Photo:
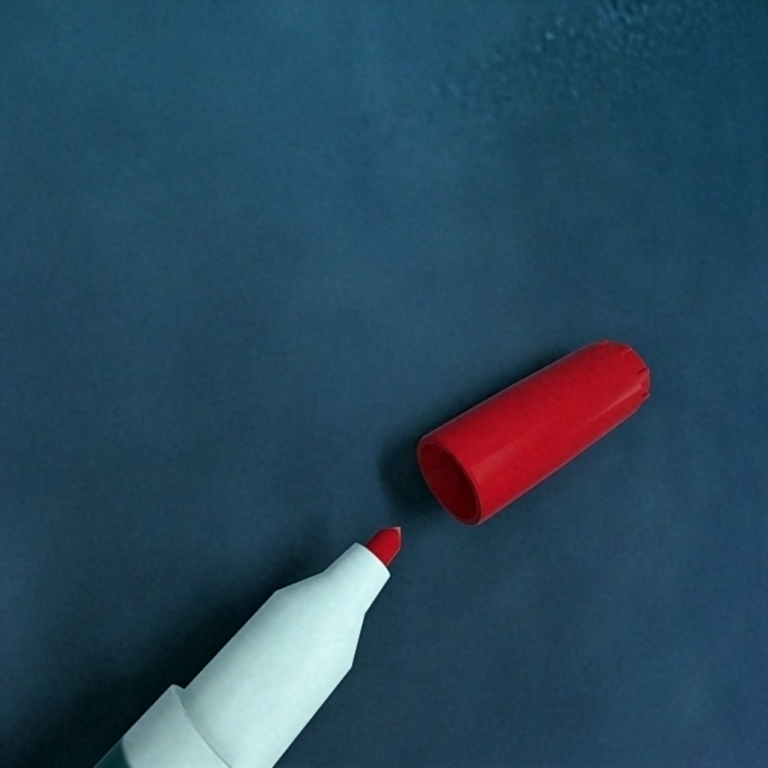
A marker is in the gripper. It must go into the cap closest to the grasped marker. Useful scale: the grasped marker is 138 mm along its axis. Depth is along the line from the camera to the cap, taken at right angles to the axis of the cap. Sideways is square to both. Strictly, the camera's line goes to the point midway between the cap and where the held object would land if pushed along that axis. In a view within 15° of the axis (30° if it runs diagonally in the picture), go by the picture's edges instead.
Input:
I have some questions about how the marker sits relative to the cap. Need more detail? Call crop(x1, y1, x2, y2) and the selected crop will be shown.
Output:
crop(160, 300, 570, 710)
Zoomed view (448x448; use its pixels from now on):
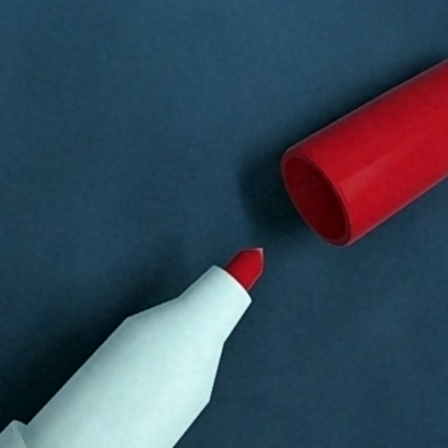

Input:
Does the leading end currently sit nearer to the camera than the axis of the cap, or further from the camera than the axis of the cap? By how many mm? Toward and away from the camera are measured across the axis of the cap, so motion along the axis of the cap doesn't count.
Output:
Nearer, 4 mm

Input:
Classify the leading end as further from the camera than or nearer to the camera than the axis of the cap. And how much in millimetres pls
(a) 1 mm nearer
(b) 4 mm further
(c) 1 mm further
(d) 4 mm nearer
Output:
d
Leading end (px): (262, 247)
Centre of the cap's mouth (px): (313, 198)
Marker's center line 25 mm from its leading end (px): (128, 404)
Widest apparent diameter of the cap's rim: 96 px
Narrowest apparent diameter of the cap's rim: 38 px
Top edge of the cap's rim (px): (288, 159)
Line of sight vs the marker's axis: 74°
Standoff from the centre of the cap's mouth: 12 mm
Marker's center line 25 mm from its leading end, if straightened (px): (94, 357)
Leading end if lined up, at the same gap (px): (248, 240)
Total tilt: 15°
